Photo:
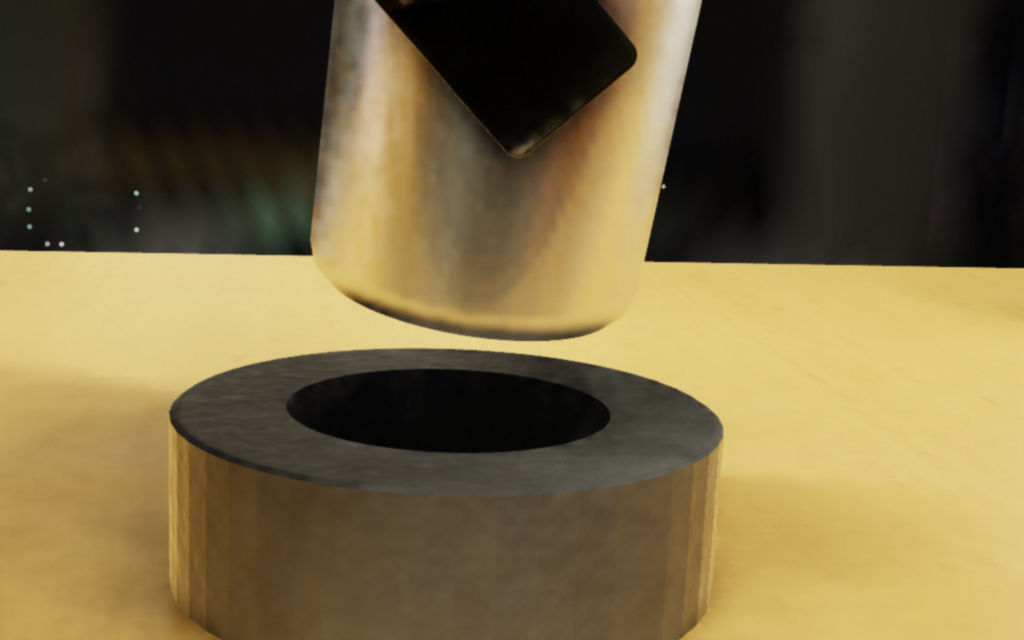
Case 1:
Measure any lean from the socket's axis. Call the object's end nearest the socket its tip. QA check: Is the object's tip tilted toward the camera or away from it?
The tip is tilted 8° away from the camera.
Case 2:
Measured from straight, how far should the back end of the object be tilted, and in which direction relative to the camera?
8°, away from the camera
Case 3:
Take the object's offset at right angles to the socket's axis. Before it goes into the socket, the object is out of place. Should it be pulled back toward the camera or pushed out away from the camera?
Pushed out
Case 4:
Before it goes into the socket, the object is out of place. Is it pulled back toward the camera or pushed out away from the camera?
Pulled back
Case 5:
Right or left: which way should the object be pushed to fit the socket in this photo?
It should be pushed to the left.
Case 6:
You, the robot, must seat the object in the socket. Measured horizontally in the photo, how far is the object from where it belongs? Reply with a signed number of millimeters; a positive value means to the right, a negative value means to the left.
+2.8 mm
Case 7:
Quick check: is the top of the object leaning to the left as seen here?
No.
